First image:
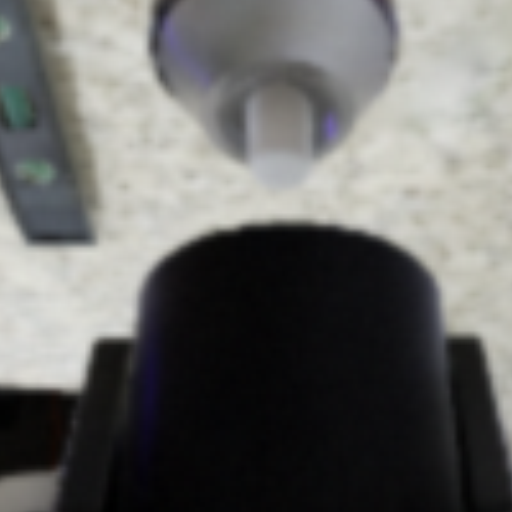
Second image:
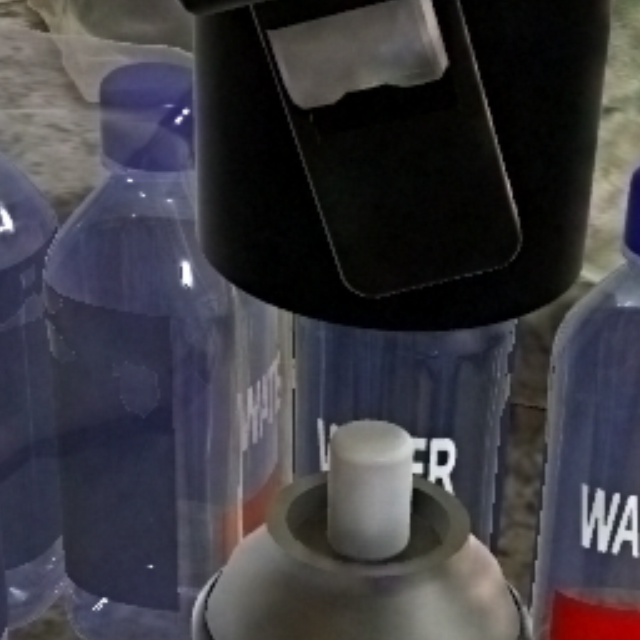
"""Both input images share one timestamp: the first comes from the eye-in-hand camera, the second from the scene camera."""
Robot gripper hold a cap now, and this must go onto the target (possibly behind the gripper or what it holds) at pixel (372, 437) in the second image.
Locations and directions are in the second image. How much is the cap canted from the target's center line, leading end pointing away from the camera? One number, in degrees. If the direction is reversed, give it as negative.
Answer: 2

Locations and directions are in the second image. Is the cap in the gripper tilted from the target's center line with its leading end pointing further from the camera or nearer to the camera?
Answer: Further

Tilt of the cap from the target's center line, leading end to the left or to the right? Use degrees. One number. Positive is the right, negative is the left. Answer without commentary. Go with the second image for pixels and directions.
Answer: 0

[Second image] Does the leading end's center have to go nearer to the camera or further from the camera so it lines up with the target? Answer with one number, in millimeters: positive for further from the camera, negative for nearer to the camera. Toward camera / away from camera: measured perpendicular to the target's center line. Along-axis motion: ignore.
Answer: -0.8
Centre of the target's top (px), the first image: (280, 172)
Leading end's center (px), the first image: (291, 313)
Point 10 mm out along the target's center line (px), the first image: (282, 214)
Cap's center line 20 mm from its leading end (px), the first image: (291, 419)
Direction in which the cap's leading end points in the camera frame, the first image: [-0.03, -0.84, 0.54]
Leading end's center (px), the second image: (392, 239)
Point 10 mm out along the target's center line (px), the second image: (374, 374)
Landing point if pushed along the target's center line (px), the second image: (384, 434)
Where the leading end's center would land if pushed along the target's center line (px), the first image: (285, 178)

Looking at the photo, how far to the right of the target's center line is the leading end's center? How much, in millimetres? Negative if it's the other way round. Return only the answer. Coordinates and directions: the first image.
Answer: 0.7

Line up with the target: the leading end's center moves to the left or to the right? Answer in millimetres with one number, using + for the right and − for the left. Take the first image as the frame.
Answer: -0.7
